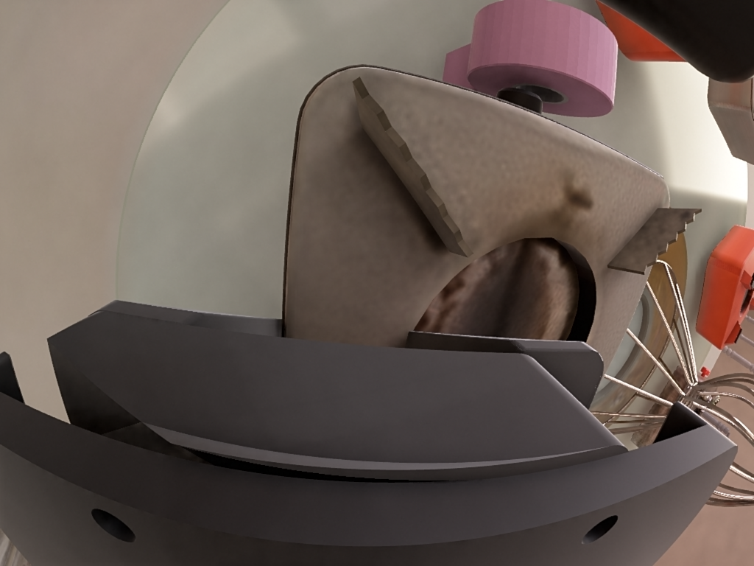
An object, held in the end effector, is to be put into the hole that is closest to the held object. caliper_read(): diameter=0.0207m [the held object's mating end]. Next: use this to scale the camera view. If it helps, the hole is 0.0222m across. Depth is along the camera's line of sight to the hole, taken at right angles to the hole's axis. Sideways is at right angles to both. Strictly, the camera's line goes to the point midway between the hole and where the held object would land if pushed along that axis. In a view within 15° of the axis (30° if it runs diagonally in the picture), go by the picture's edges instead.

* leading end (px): (520, 93)
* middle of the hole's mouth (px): (539, 94)
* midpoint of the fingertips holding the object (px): (341, 342)
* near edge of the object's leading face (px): (520, 87)
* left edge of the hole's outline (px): (515, 89)
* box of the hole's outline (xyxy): [515, 85, 563, 102]
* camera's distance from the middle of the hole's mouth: 16.4 cm
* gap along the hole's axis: 4 mm
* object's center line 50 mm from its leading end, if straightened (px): (501, 205)
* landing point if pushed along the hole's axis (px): (521, 84)
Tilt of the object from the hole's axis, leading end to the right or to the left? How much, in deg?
right, 1 deg
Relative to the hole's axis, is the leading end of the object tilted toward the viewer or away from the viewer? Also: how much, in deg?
toward, 3 deg
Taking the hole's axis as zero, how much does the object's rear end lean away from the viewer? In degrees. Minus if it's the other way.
3
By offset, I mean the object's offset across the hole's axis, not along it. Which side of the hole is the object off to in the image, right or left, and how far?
Left, 8 mm
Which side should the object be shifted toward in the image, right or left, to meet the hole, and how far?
Right, 8 mm
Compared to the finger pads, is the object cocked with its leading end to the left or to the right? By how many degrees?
right, 1 deg
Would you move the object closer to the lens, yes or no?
No
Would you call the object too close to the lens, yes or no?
Yes
